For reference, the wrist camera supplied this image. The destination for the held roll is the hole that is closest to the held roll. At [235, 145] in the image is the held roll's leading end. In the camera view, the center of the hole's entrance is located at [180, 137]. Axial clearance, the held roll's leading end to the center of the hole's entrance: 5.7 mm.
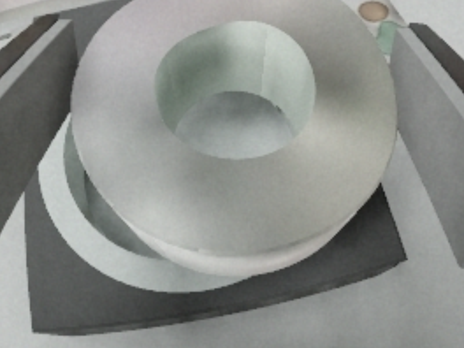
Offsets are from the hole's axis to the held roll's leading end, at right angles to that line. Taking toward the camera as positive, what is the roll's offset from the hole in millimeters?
7.7 mm
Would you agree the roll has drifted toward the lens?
Yes
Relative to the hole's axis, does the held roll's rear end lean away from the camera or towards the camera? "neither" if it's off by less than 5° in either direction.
neither
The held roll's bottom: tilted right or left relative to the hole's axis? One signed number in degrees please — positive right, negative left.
-1
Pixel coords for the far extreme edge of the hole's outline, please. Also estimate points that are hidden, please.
[166, 41]
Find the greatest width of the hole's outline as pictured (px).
242 px
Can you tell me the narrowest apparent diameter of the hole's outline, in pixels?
219 px
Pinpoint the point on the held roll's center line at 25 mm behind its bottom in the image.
[235, 94]
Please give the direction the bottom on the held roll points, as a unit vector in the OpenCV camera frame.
[-0.01, 0.55, 0.84]
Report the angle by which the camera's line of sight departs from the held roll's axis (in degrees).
24°
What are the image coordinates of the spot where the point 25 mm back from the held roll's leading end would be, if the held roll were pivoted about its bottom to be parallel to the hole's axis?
[232, 93]
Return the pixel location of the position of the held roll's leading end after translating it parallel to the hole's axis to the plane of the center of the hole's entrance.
[236, 154]
